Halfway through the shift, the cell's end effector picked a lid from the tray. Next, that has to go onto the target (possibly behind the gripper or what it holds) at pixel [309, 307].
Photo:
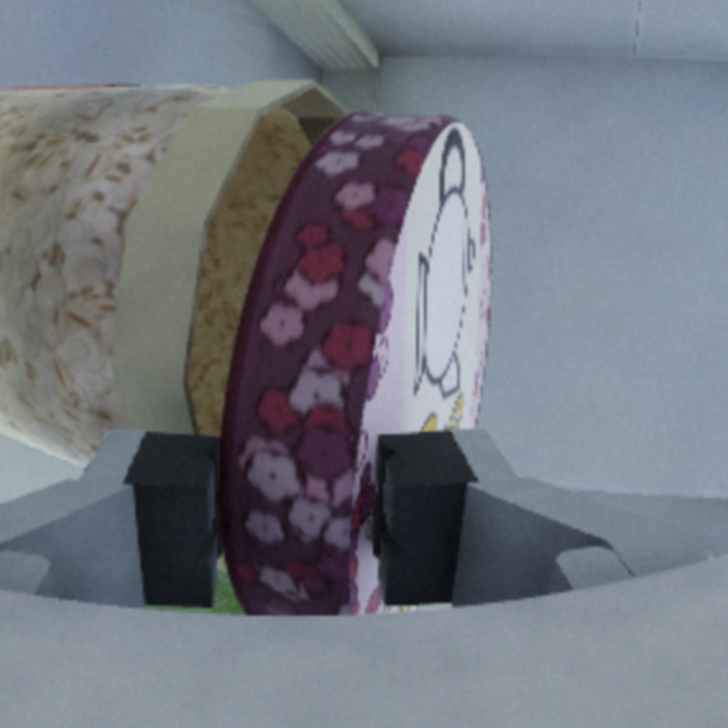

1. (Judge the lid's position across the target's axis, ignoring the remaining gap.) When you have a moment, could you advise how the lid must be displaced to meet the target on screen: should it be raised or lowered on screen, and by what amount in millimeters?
Raised, 13.0 mm

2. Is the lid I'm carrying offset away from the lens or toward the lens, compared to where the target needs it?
It's offset toward the lens.

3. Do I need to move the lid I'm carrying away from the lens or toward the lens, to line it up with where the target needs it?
I need to move it away from the lens.
